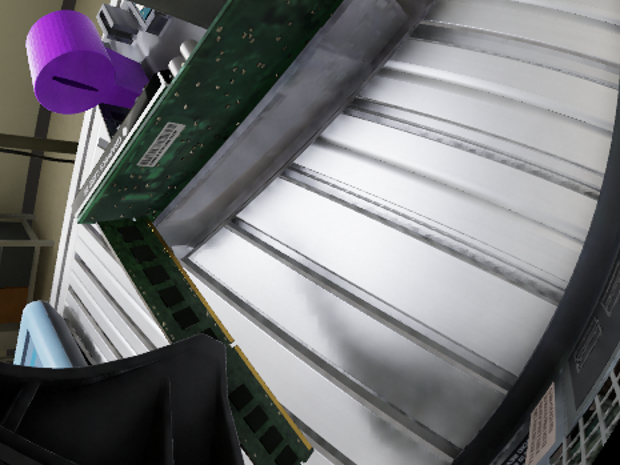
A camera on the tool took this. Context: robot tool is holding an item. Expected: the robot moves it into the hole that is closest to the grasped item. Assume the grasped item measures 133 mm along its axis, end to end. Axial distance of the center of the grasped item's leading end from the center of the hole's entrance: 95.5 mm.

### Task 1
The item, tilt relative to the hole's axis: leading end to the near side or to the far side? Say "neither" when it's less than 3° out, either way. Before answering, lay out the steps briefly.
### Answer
If it were straight, the item would be seen about 63° from end-on
It's seen about 65° from end-on
Its rear end leans 65 - 63 = 2° to the far side, so its leading end points to the near side
Final answer: neither

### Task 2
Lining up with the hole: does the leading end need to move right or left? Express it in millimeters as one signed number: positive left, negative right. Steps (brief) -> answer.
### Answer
Leading end at [122, 219], hole at [75, 84]
Gap along the axis ≈ 95.5 mm
Pushed straight in, it lands at [77, 84]
Its miss has a component of 1.3 px right
Scale that way ≈ 1.65 px/mm
Offset = 1.3 / 1.65 = 0.8 mm
Final answer: +0.8

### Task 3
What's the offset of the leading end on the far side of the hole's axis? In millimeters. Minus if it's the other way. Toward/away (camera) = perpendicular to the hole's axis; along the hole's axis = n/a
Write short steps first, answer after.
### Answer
Leading end at [122, 219], hole at [75, 84]
Gap along the axis ≈ 95.5 mm
Pushed straight in, it lands at [77, 84]
Its miss has a component of 0.4 px to the far side
Scale that way ≈ 1.23 px/mm
Offset = 0.4 / 1.23 = 0.3 mm
Final answer: +0.3

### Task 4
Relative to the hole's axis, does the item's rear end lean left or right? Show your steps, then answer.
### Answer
Leading end at [122, 219]
50 mm back along its center line: [183, 312]
If it were straight, that would be at [160, 323]
The difference has a component of 26.0 px right
At about 2.51 px/mm, that's 26.0 / 2.51 = 10.4 mm
Its rear end leans asin(10.4 / 50) = 12° that way, so its leading end points left
Final answer: Right

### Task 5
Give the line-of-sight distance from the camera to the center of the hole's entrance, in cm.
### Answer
23.3 cm

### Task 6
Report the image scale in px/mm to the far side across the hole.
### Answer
1.2
